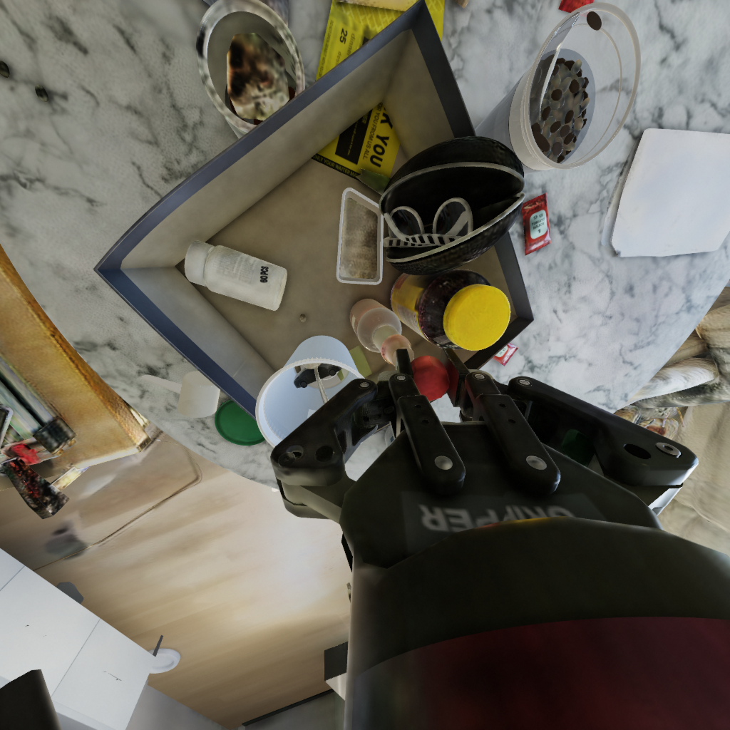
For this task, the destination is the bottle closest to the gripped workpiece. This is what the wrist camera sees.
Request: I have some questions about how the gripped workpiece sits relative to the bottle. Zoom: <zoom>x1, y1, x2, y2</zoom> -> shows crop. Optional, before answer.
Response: <zoom>370, 310, 470, 410</zoom>
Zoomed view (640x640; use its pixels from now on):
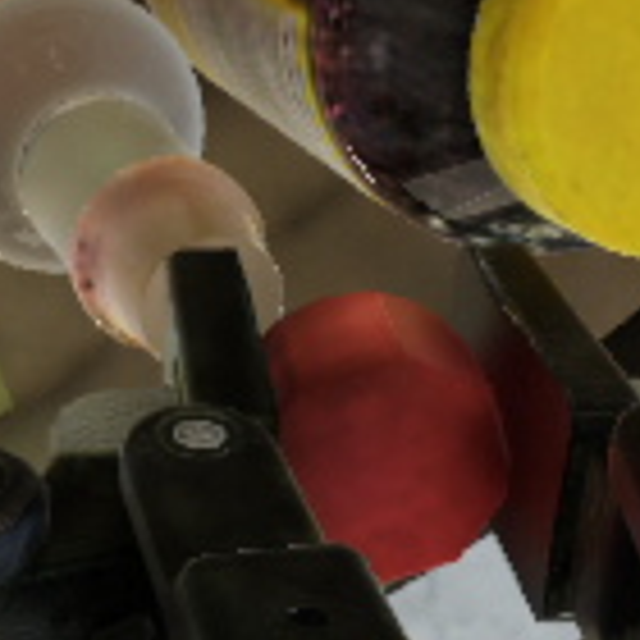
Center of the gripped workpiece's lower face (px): (351, 402)
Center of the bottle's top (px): (212, 306)
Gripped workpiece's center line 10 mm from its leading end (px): (370, 452)
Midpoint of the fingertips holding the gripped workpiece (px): (334, 331)
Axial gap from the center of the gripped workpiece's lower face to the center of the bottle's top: 37 mm
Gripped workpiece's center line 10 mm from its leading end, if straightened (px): (390, 444)
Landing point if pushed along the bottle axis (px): (237, 281)
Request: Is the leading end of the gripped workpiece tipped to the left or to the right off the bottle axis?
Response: Right
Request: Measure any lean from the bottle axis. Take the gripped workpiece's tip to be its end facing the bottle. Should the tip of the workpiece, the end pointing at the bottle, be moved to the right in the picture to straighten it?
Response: No
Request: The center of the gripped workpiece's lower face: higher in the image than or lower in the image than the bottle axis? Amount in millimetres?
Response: 3 mm higher
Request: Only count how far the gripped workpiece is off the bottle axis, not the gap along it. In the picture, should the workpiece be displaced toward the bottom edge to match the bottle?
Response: Yes
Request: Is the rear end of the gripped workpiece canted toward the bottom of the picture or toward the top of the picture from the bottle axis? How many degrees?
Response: 5° down
